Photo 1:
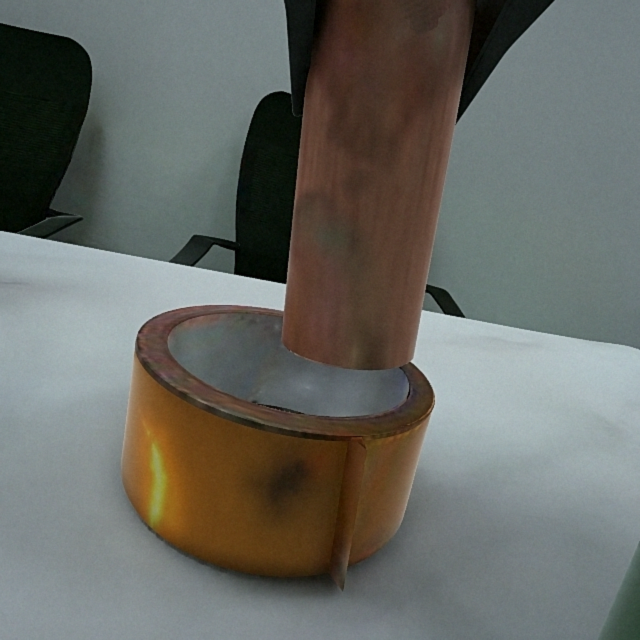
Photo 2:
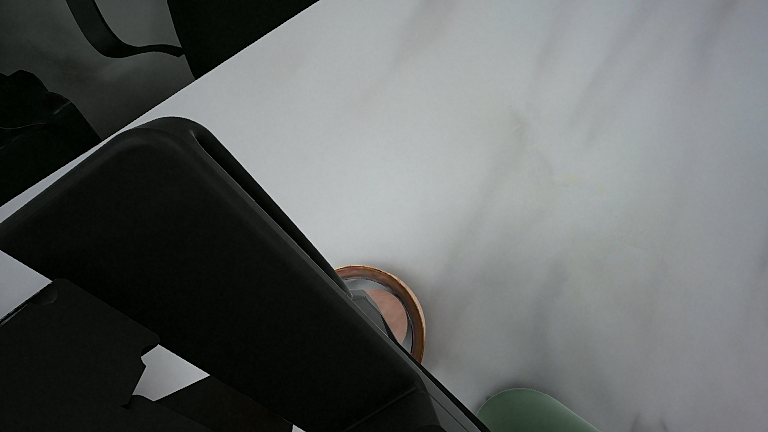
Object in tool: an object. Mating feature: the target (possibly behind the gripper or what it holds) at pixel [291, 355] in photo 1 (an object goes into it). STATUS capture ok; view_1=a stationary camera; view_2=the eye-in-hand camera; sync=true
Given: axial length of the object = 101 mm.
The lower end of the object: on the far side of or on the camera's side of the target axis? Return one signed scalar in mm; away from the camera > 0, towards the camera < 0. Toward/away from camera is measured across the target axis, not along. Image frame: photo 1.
4.6

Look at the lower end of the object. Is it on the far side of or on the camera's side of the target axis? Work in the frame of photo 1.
Far side

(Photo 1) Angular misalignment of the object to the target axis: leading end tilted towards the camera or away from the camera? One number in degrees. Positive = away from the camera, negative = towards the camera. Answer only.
-1

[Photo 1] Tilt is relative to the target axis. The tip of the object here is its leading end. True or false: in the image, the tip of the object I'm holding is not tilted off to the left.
True

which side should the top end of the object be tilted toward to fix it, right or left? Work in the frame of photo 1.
right

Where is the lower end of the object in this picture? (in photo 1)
(347,346)

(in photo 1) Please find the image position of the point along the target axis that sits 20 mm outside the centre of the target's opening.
(304,295)

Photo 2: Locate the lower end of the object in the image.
(375,322)

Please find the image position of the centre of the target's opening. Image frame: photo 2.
(355,336)

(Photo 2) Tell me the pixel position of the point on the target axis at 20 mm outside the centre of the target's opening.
(349,341)

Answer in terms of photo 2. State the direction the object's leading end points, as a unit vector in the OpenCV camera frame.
[0.22, 0.18, 0.96]

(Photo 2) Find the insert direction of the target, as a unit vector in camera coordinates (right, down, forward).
[0.11, 0.20, 0.97]

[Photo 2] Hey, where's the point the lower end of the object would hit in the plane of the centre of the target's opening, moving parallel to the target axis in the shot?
(376,321)

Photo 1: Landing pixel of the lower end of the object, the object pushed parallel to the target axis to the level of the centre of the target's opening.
(343,362)
